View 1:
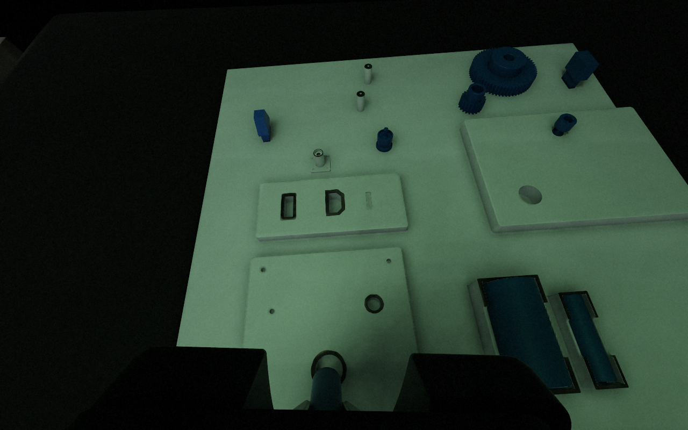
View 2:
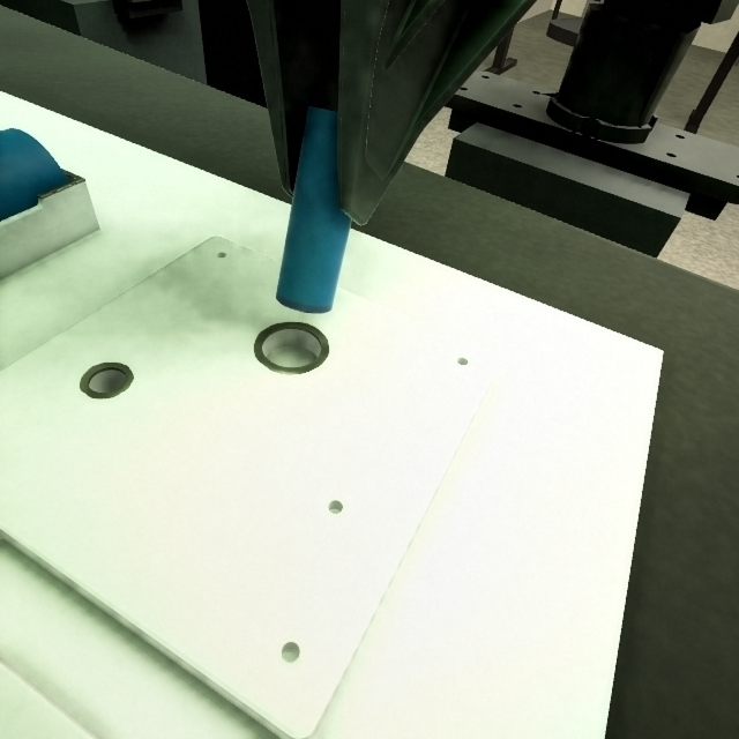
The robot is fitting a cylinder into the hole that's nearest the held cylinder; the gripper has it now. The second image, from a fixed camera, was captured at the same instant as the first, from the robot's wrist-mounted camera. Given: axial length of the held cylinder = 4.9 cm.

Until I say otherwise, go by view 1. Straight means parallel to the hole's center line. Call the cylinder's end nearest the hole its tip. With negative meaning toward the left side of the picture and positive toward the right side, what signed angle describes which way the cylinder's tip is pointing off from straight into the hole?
-5°

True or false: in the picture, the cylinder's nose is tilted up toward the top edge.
True

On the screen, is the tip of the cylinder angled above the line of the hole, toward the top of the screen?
Yes

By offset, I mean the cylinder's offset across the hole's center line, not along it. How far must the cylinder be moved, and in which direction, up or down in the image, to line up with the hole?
5 mm up
